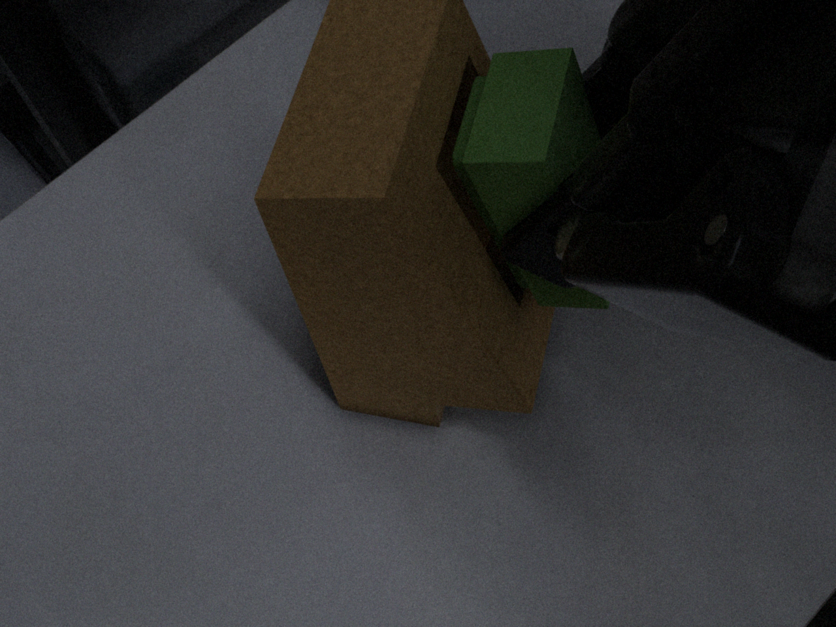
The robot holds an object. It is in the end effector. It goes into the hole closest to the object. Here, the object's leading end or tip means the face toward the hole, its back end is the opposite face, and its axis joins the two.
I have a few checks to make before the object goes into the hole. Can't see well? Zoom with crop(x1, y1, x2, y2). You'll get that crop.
crop(240, 0, 670, 430)
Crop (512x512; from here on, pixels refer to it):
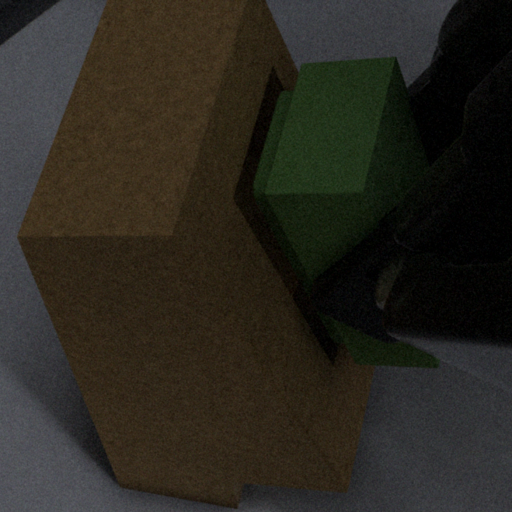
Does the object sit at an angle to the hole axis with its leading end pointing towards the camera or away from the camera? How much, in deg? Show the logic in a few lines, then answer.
Leading end at (310,225)
10 mm back along its center line: (354,224)
If it were straight, that would be at (354,224)
The difference has a component of 0.1 px away from the camera
At about 1.62 px/mm, that's 0.1 / 1.62 = 0.1 mm
Its back end leans asin(0.1 / 10) = 1° that way, so its leading end points towards the camera
=> 1° towards
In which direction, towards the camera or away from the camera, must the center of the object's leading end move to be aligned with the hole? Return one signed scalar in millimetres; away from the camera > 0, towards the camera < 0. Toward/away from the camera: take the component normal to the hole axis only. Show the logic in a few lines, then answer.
Leading end at (310,225), hole at (305,226)
Gap along the axis ≈ 1.9 mm
Pushed straight in, it lands at (301,225)
Its miss has a component of 3.3 px towards the camera
Scale that way ≈ 1.76 px/mm
Offset = 3.3 / 1.76 = 1.9 mm
=> 1.9
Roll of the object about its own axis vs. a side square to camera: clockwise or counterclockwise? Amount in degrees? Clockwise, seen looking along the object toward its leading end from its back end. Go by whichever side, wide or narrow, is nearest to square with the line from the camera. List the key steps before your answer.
Across its leading end, its midline runs from (296,277) to (323,175)
Square to the camera, that would run from (309,287) to (310,162)
So it's rolled about 36° clockwise
=> 36° clockwise
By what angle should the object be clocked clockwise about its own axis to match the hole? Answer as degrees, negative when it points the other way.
0
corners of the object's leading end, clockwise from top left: (280,83), (358,251), (335,348), (248,191)
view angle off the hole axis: 68°
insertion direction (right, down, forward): [-0.89, -0.04, 0.45]
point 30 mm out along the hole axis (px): (441,225)
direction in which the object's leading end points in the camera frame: [-0.90, -0.05, 0.44]
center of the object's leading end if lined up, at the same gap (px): (313,226)
